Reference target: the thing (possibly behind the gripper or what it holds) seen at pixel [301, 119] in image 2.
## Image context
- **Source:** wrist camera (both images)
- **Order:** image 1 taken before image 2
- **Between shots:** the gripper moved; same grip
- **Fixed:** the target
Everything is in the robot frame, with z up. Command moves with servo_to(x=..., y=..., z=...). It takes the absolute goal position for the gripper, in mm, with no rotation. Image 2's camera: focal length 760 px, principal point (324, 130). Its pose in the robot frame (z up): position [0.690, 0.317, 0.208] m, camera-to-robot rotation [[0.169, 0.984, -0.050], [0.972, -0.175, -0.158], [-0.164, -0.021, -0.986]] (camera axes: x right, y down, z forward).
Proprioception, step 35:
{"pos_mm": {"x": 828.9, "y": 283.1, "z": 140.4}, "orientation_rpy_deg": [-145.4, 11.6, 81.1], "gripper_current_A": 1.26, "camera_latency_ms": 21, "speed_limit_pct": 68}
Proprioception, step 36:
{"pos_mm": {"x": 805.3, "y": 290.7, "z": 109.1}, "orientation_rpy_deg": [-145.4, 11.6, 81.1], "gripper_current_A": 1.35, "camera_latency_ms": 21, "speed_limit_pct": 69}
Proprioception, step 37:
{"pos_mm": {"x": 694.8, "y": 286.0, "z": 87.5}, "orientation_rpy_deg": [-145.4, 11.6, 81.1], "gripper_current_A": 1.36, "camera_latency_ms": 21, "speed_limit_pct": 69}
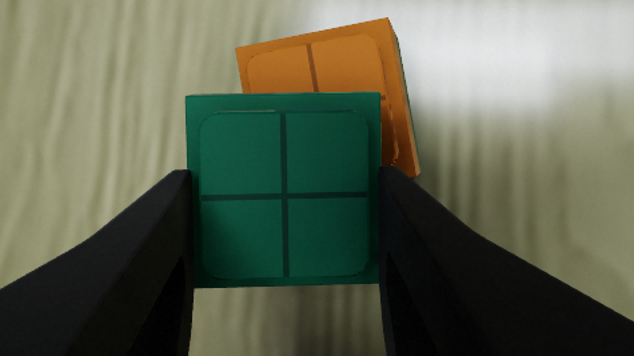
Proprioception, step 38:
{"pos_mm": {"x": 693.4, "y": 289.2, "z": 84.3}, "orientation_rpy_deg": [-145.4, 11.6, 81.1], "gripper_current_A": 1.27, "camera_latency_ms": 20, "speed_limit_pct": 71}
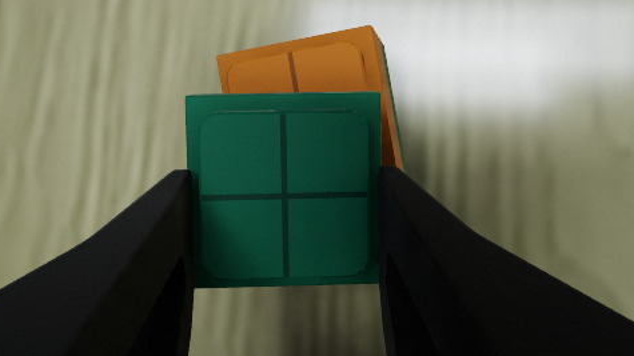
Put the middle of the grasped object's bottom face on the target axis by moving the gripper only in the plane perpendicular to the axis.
servo_to(x=682.1, y=291.7, z=84.3)
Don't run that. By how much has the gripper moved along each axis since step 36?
{"x": -111.9, "y": -1.5, "z": -24.8}
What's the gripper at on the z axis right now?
84.3
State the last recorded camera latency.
20 ms
